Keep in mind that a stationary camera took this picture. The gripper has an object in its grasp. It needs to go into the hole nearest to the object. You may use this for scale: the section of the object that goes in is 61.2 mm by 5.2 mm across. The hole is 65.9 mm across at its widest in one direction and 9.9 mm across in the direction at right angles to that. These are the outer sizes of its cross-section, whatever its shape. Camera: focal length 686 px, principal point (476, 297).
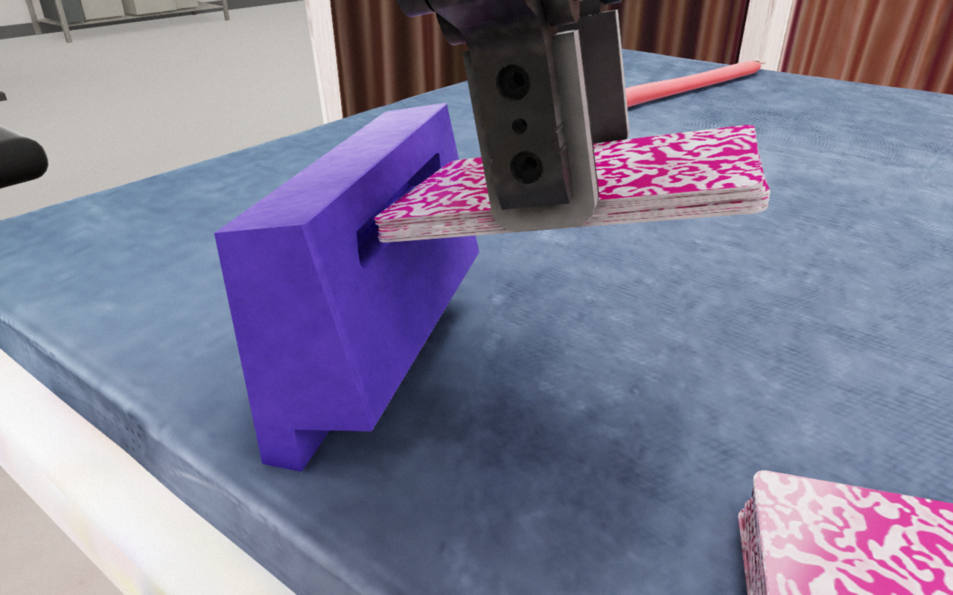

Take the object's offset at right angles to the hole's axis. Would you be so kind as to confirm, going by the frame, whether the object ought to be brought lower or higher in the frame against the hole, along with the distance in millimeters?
Lower, 1.6 mm
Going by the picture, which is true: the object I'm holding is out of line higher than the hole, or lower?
higher
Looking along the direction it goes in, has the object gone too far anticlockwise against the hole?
No
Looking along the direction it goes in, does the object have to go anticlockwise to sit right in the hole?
Yes
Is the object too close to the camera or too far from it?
Too close
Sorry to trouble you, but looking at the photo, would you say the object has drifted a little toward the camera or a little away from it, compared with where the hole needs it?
toward
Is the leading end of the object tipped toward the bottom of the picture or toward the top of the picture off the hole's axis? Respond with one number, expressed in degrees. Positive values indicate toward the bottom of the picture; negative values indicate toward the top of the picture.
0
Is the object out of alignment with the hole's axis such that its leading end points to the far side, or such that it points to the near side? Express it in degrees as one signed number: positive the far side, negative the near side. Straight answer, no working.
1
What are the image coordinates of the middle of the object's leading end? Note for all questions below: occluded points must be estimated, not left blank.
(414, 196)
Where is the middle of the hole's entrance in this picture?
(405, 203)
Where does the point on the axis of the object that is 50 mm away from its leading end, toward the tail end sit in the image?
(594, 177)
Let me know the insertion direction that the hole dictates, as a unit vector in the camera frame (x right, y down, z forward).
[-0.94, 0.05, 0.33]
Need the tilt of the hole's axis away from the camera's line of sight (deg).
66 degrees
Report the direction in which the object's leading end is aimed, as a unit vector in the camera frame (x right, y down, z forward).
[-0.94, 0.05, 0.34]
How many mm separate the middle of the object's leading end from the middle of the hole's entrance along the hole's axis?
3.9 mm
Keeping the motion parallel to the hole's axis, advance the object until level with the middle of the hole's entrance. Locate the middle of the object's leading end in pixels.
(401, 197)
